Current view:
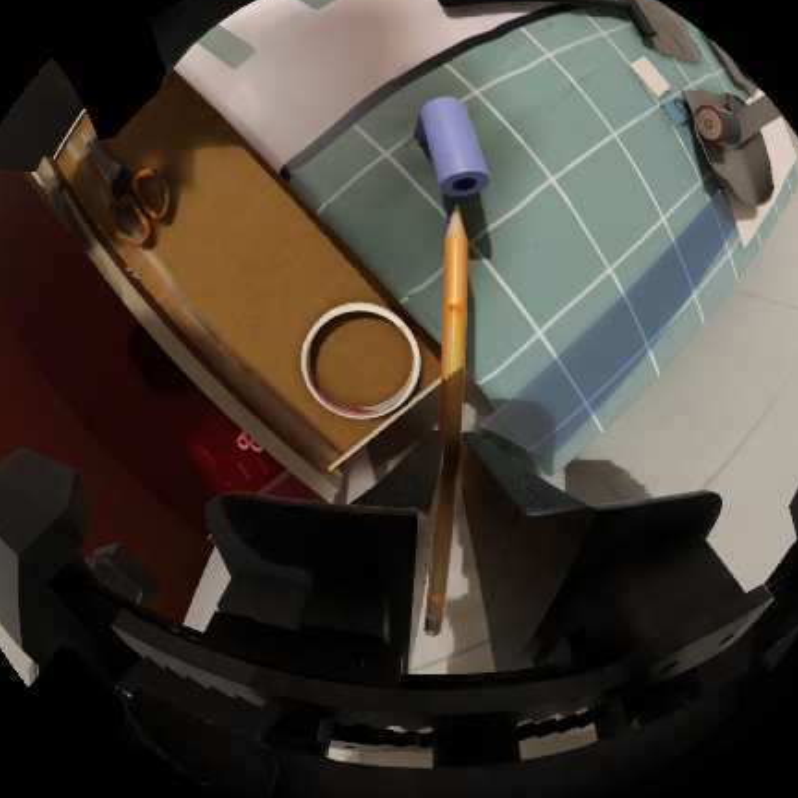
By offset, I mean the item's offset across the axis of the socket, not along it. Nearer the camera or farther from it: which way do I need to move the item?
Nearer the camera.

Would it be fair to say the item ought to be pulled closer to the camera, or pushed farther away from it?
pulled

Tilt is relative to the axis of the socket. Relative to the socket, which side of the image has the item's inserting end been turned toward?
Right

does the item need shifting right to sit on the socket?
yes
